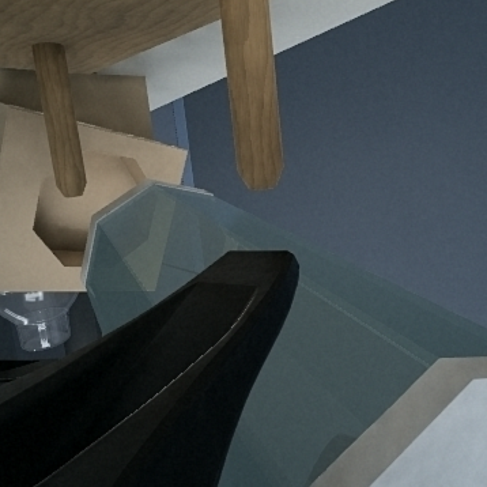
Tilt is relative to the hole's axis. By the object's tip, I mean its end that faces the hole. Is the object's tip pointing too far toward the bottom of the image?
Yes
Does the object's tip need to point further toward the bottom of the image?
No
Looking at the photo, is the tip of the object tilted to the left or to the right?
To the right.
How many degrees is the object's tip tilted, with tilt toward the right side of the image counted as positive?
10°
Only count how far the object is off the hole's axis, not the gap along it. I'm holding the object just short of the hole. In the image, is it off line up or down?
down
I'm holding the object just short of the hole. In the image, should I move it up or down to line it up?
up
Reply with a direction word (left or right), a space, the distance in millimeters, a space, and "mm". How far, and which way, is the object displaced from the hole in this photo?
right 4.4 mm
